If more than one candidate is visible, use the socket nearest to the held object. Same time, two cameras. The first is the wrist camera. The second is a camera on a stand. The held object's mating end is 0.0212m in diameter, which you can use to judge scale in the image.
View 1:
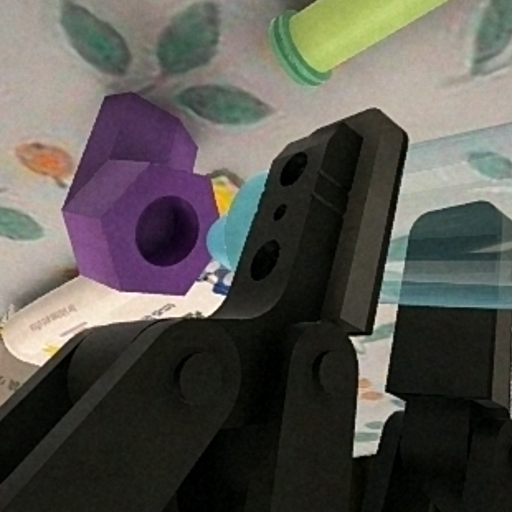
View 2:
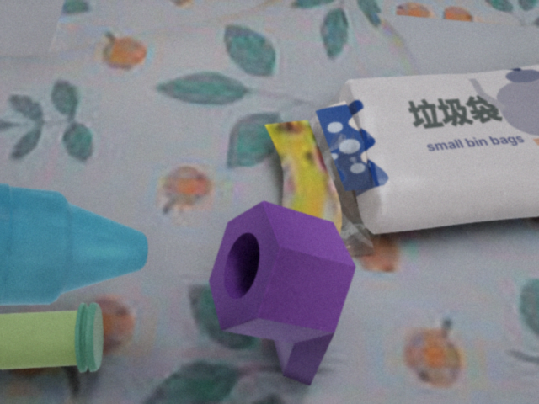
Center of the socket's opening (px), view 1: (168, 231)
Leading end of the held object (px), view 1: (223, 240)
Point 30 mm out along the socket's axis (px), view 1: (222, 243)
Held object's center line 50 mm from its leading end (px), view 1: (353, 229)
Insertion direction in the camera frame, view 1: [-0.69, 0.01, 0.72]
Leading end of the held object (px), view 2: (143, 251)
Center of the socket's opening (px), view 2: (241, 265)
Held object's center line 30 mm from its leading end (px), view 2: (37, 246)
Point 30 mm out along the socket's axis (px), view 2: (157, 245)
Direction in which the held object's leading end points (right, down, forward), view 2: [0.88, 0.08, 0.47]
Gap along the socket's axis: 35 mm
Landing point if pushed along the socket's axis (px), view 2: (241, 274)
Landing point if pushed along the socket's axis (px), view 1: (160, 226)
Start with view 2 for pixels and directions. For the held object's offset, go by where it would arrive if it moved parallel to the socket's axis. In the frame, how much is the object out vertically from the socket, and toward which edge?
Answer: 3 mm, toward the bottom edge
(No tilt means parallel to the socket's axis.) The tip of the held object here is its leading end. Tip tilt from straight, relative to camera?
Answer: 2° toward the camera.
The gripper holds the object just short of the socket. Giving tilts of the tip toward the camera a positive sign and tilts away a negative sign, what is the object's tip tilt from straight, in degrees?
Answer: +2°
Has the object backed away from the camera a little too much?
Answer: No
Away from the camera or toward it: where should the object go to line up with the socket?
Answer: Away from it
